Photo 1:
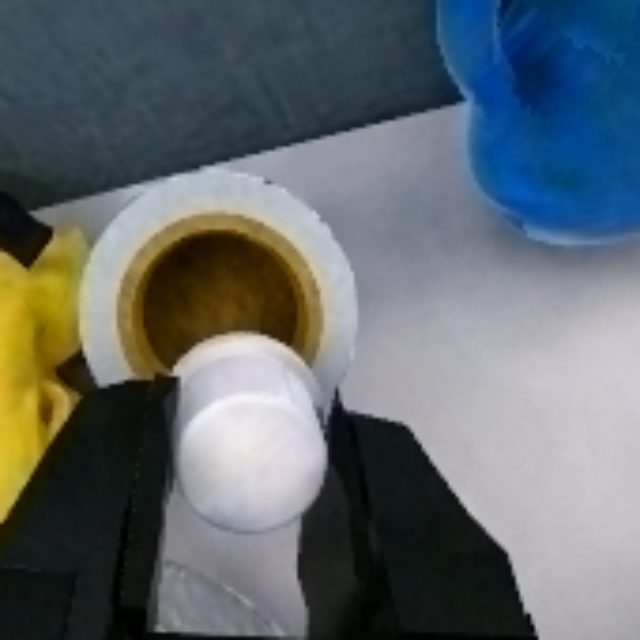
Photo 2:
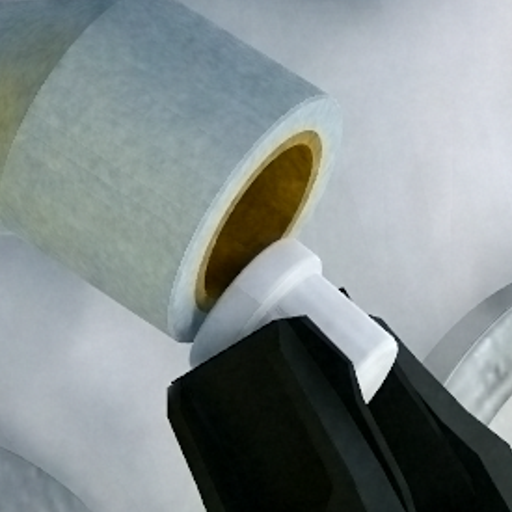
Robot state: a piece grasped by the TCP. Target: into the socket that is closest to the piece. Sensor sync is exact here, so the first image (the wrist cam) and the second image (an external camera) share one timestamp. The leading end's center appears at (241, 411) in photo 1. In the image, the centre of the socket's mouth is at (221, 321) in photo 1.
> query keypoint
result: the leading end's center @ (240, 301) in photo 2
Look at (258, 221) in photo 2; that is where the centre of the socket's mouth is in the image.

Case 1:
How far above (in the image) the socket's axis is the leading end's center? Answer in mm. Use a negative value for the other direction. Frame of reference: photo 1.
-14.0
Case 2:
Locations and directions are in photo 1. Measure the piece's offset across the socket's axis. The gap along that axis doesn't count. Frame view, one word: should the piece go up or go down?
up
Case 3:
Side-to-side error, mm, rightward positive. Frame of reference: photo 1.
2.8 mm
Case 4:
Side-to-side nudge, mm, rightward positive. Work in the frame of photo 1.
-2.8 mm
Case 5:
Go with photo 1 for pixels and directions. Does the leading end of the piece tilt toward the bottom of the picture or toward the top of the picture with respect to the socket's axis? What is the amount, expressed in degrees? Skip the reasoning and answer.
up, 6 degrees
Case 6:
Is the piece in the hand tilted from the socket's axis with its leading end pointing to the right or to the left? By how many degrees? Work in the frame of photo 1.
left, 1 degree
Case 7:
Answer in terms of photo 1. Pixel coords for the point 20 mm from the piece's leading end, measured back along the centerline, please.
(250, 458)
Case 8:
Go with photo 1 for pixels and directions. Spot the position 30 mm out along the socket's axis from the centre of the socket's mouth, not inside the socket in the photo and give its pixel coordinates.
(223, 343)
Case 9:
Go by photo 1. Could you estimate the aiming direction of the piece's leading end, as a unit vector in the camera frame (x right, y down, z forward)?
[-0.12, -0.38, 0.92]
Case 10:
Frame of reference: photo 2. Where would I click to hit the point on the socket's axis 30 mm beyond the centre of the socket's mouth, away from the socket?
(420, 325)
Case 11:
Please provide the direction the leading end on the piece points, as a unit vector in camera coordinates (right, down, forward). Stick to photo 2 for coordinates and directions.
[-0.76, -0.60, 0.25]
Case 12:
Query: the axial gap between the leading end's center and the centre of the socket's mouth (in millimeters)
1.9 mm
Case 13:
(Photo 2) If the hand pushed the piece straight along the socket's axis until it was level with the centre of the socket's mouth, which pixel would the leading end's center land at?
(230, 295)
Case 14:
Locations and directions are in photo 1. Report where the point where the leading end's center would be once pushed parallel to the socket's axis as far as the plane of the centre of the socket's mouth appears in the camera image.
(240, 408)
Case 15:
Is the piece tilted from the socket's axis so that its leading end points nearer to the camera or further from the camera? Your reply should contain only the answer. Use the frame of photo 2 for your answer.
nearer
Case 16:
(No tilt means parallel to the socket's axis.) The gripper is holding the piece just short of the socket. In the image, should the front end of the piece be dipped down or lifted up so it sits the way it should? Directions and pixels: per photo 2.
down
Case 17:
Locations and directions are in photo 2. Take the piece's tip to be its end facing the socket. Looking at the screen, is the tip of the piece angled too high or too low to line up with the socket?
Too high
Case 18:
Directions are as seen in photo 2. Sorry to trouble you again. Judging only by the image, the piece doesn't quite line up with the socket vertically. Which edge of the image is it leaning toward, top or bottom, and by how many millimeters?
Bottom, 11.8 mm
